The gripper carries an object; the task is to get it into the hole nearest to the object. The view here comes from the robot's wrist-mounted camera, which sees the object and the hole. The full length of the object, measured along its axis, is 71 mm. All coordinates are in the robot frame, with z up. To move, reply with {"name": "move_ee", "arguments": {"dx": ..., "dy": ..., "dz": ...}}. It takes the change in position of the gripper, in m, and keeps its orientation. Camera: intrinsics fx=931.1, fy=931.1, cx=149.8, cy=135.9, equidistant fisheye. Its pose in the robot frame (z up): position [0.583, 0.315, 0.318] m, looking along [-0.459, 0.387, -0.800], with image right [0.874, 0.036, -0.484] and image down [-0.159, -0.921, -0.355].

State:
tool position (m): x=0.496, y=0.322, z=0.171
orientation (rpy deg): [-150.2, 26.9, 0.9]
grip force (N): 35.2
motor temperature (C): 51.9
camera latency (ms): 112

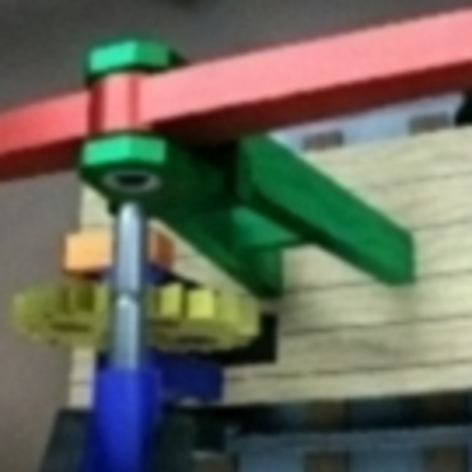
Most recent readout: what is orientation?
[-150.2, 26.9, 0.9]
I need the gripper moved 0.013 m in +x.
{"name": "move_ee", "arguments": {"dx": 0.013, "dy": 0.000, "dz": 0.000}}
